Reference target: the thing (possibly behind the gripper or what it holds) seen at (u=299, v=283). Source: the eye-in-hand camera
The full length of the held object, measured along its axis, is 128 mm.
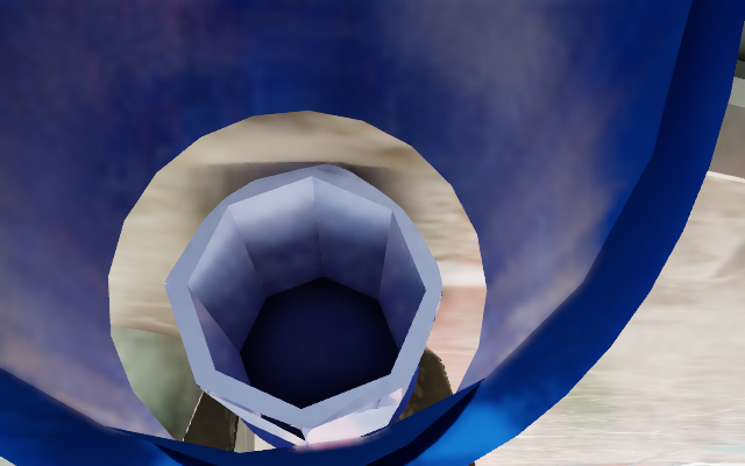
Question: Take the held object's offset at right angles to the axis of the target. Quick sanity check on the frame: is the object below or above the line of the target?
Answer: Above
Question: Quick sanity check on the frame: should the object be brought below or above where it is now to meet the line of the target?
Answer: Below
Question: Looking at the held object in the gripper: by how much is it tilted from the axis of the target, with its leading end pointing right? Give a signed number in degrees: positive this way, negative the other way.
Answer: -1
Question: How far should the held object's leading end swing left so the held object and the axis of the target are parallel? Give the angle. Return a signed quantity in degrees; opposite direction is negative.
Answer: -1
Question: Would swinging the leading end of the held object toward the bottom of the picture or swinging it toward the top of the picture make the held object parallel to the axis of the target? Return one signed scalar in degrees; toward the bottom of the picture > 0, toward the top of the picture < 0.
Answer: 1
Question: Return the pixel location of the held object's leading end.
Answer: (305, 287)
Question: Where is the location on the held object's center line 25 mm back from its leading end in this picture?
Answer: (318, 350)
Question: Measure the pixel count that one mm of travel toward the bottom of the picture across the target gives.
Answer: 19.1
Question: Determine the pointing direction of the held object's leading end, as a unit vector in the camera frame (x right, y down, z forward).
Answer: [0.03, -0.30, -0.95]
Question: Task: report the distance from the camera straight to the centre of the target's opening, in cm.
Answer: 4.2 cm
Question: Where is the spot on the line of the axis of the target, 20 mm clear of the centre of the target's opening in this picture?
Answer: (309, 343)
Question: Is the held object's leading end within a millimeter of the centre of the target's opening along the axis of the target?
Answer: No
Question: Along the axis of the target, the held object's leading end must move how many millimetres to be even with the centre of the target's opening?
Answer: 12.1 mm
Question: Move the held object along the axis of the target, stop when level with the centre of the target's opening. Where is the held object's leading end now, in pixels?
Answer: (298, 237)
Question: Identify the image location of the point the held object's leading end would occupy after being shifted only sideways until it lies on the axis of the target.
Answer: (306, 324)
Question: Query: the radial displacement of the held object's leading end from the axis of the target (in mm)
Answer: 2.4
